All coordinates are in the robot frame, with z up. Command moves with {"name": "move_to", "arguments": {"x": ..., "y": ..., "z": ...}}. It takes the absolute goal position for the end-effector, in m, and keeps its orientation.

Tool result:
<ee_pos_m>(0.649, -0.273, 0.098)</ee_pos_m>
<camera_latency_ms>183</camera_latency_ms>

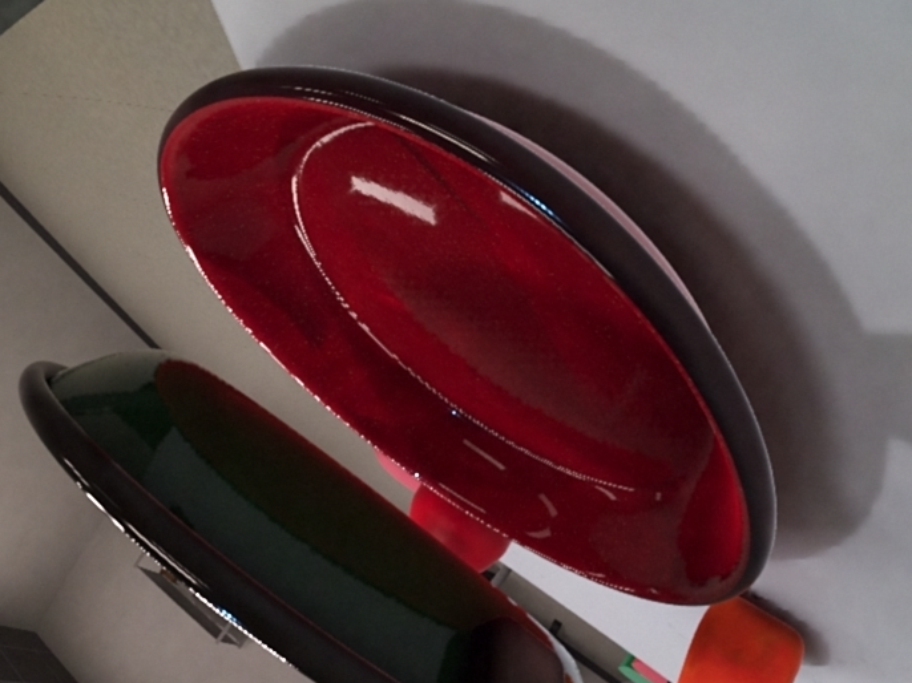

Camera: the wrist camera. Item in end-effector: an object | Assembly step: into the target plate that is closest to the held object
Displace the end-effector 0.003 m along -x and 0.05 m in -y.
{"name": "move_to", "arguments": {"x": 0.646, "y": -0.323, "z": 0.098}}

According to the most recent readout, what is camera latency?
183 ms
